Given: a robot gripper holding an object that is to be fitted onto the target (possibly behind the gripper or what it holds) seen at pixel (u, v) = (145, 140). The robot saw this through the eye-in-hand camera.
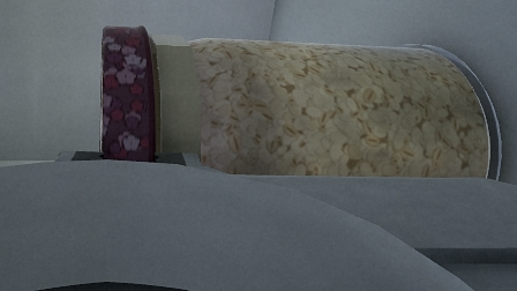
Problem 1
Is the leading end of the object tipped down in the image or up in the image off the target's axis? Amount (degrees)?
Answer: up, 1°

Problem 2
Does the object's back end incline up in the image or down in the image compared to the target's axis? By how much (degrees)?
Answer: down, 1°

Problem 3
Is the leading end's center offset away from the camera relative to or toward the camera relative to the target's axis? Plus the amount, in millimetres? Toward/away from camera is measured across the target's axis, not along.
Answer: Hard to tell from this view: somewhere between 12 mm toward and 7 mm away. I'd look again from closer, or from another side.
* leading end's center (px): (141, 141)
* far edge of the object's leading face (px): (132, 141)
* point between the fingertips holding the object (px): (129, 172)
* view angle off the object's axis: 84°
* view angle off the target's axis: 83°
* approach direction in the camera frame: [0.98, 0.03, 0.19]
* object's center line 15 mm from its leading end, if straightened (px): (108, 140)
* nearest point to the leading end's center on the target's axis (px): (141, 140)
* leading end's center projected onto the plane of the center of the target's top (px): (145, 141)
